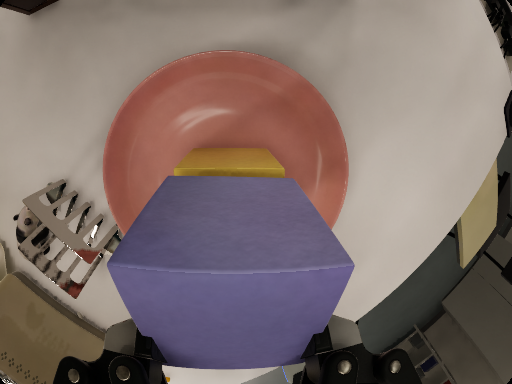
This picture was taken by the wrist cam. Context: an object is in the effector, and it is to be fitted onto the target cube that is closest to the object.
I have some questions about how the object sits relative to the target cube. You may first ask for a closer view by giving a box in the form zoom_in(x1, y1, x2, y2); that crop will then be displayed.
zoom_in(120, 90, 400, 370)
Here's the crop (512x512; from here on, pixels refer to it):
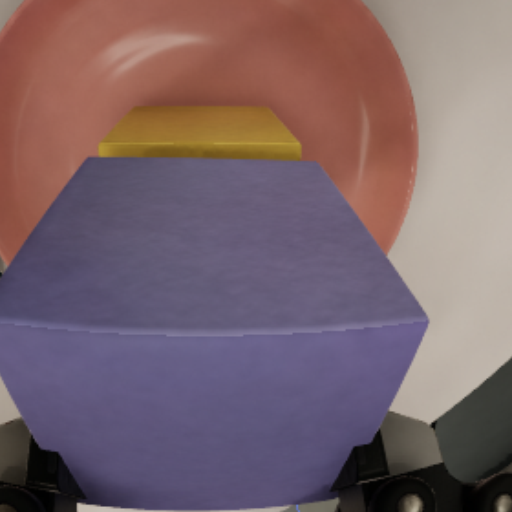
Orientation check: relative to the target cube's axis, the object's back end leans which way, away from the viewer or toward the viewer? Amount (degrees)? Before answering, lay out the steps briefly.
Leading end at (201,257)
50 mm back along its center line: (203,408)
If it were straight, that would be at (204,401)
The difference has a component of 6.9 px away from the viewer
At about 3.27 px/mm, that's 6.9 / 3.27 = 2.1 mm
Its back end leans asin(2.1 / 50) = 2° that way, so its leading end points toward the viewer
Answer: away, 2 degrees
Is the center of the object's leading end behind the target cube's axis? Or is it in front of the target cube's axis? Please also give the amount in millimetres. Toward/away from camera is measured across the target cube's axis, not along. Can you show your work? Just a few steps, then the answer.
Leading end at (201,257), target cube at (199,237)
Gap along the axis ≈ 12.8 mm
Pushed straight on, it lands at (201,235)
Its miss has a component of 2.3 px toward the viewer
Scale that way ≈ 2.87 px/mm
Offset = 2.3 / 2.87 = 0.8 mm
Answer: in front, 0.8 mm
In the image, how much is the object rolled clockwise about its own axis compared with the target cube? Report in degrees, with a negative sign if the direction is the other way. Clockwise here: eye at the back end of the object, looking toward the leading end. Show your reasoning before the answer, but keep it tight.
Across its leading end, its midline runs from (97,254) to (304,256)
Matched to the target cube, that would run from (97,256) to (305,254)
So it's rolled about 1° clockwise
Answer: 1
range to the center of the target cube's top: 12.3 cm
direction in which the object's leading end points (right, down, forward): [-0.10, -0.40, 0.91]
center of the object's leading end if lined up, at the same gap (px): (199,259)
